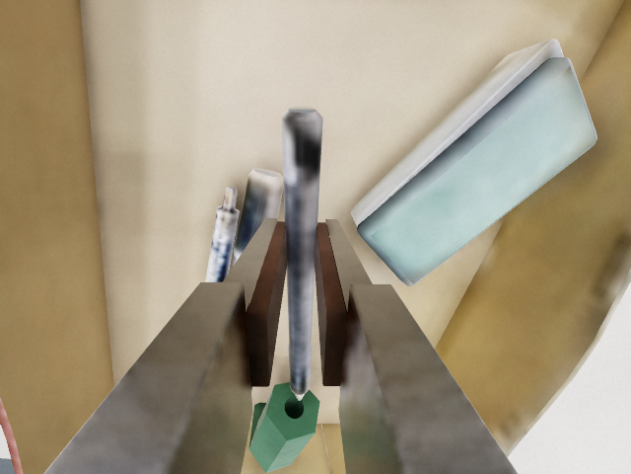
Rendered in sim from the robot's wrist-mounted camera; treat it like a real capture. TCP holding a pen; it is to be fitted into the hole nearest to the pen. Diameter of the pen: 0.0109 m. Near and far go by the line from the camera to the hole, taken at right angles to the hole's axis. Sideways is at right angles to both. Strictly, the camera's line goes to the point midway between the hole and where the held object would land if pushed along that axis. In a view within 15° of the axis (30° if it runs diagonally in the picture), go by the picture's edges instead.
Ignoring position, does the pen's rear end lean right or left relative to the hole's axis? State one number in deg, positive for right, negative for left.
-12

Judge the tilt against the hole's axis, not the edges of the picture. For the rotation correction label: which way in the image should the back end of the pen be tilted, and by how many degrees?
Right, 12°

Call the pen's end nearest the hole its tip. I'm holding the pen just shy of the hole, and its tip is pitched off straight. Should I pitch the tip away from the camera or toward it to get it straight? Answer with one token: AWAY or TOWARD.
TOWARD

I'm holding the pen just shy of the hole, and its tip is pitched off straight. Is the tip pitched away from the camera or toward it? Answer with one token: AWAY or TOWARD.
AWAY

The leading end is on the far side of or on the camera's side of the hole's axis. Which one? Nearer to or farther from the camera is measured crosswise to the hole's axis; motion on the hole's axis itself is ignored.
far side

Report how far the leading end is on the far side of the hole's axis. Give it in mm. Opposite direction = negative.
4.9

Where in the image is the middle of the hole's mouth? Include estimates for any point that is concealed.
[294, 407]

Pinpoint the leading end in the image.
[299, 399]

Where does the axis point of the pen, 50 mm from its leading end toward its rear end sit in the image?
[300, 356]

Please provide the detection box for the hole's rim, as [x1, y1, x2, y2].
[284, 396, 303, 418]

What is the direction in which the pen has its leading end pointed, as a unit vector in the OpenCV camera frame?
[-0.04, 0.79, 0.61]

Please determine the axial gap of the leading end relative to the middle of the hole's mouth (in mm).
0.9 mm

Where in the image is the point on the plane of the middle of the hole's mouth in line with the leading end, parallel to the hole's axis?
[299, 400]

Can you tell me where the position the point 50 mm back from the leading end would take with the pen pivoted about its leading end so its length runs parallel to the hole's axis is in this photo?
[327, 352]

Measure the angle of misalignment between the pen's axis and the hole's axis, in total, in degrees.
16°
